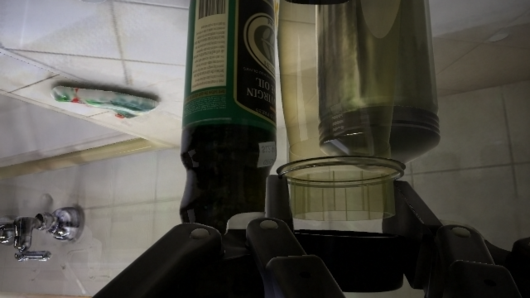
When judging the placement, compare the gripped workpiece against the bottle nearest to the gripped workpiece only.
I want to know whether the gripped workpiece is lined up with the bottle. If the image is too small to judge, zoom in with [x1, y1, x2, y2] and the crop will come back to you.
[220, 78, 440, 298]
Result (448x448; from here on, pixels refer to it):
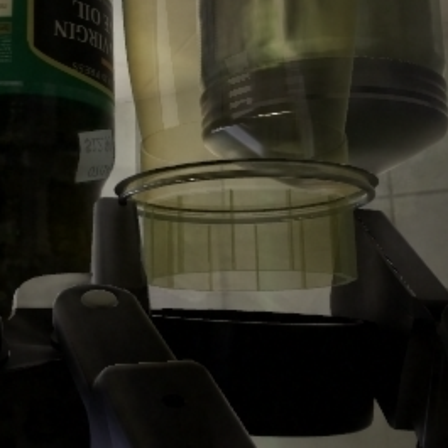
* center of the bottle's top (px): (247, 282)
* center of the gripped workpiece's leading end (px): (247, 315)
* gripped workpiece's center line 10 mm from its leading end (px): (246, 377)
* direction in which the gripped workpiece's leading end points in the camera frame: [0.04, -0.99, 0.12]
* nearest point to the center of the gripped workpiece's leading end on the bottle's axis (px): (248, 314)
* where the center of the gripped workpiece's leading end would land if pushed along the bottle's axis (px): (246, 282)

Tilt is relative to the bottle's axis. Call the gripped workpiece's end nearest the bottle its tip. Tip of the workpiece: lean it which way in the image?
Left

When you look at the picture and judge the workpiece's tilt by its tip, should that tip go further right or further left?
The tip should go further left.

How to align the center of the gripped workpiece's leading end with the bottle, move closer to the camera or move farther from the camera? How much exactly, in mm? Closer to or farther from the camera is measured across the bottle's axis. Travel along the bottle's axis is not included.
Unclear from this view: probably between 2 mm closer and 9 mm farther. I'd look again from closer, or from another side.

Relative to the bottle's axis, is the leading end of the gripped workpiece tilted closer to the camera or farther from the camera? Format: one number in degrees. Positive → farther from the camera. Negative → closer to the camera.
-7
